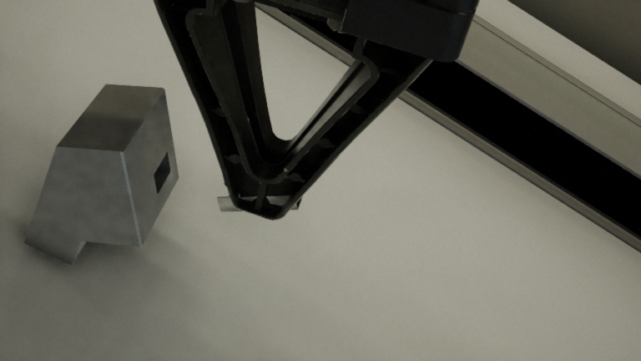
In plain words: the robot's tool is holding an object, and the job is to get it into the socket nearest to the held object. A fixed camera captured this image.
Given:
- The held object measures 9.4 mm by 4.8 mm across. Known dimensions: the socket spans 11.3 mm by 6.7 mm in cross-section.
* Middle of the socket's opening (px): (162, 173)
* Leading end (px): (224, 195)
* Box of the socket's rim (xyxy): [153, 151, 170, 194]
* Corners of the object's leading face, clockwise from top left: (226, 177), (231, 192), (221, 212), (216, 197)
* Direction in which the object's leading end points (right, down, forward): [-0.97, 0.03, 0.25]
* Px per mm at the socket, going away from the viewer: 1.3
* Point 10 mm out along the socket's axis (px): (197, 175)
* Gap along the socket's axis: 19.6 mm
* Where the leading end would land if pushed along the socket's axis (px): (154, 189)
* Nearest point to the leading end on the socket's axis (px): (230, 178)
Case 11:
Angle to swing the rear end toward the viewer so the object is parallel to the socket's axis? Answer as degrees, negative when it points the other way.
-5.6
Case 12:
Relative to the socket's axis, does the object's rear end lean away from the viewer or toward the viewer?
Toward
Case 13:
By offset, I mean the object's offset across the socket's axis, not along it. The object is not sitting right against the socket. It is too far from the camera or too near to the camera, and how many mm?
Too near to the camera, by 5.2 mm.
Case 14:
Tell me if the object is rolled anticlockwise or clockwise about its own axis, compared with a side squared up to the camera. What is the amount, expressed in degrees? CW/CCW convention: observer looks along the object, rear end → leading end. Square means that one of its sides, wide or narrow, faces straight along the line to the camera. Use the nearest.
Anticlockwise, 34.3°
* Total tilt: 8.5°
